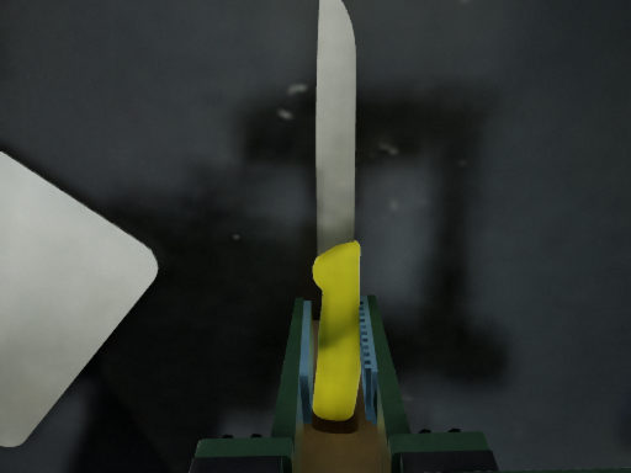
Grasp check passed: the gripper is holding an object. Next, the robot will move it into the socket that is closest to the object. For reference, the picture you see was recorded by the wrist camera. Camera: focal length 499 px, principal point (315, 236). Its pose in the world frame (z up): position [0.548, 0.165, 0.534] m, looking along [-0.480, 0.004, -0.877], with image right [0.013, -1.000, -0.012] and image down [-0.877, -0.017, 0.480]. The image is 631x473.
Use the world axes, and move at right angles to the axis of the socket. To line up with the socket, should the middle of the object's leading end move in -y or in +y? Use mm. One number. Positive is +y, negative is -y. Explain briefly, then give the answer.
Move right ≈ 0.3 mm, along [0.00, -1.00, 0.06]
Move away from the camera ≈ -1.6 mm, along [0.00, -0.06, -1.00]
y: 0.3 × -1.0 + -1.6 × -0.06 = -0.2 mm
Final answer: -0.2
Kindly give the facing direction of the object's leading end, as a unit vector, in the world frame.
[-1.00, 0.00, 0.01]
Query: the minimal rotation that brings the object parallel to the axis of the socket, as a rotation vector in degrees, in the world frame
[0, 0, 0]
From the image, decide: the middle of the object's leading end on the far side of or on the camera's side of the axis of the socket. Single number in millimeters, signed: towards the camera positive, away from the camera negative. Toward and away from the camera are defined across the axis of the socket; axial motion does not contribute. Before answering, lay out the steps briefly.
Leading end at (334, 416), socket at (334, 421)
Gap along the axis ≈ 1.0 mm
Pushed straight in, it lands at (334, 418)
Its miss has a component of 2.7 px away from the camera
Scale that way ≈ 1.71 px/mm
Offset = 2.7 / 1.71 = 1.6 mm
Final answer: -1.6
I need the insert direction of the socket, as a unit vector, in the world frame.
[-1.00, 0.00, 0.00]
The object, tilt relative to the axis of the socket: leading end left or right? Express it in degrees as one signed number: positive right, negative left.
0
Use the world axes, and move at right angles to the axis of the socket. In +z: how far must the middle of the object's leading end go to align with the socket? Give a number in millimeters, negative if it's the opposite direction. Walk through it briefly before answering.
Move right ≈ 0.3 mm, along [0.00, -1.00, 0.06]
Move away from the camera ≈ -1.6 mm, along [0.00, -0.06, -1.00]
z: 0.3 × 0.06 + -1.6 × -1.0 = 1.6 mm
Final answer: 1.6
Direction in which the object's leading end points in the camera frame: [-0.01, 0.88, 0.47]
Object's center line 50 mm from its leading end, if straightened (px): (338, 333)
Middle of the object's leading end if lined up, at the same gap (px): (335, 419)
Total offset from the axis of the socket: 1.6 mm
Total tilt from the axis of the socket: 0°
